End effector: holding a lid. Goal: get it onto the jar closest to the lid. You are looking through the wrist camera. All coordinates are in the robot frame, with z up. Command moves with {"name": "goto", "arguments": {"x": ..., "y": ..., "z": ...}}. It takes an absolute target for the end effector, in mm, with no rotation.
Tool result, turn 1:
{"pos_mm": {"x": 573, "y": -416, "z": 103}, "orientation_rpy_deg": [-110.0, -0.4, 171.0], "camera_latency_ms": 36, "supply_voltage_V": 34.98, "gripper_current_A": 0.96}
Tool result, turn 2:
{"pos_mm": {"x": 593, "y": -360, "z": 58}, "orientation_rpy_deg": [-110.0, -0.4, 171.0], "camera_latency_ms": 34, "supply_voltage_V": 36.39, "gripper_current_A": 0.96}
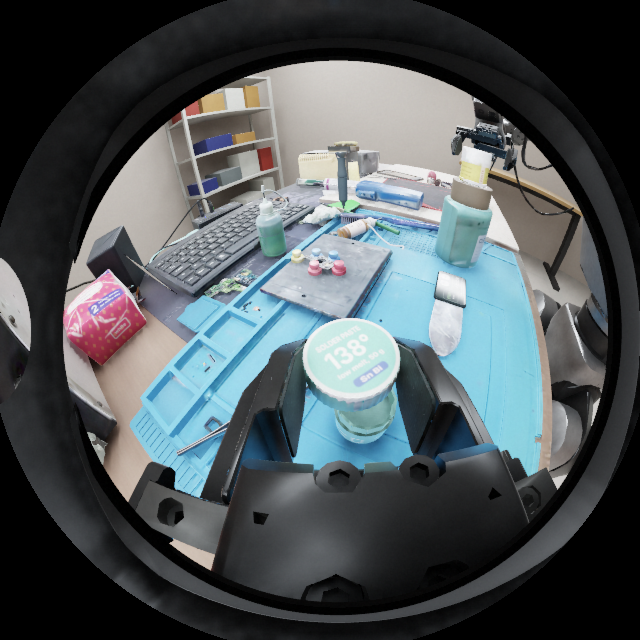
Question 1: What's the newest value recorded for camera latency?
34 ms
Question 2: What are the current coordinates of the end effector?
{"x": 593, "y": -360, "z": 58}
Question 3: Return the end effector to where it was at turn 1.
{"name": "goto", "arguments": {"x": 573, "y": -416, "z": 103}}
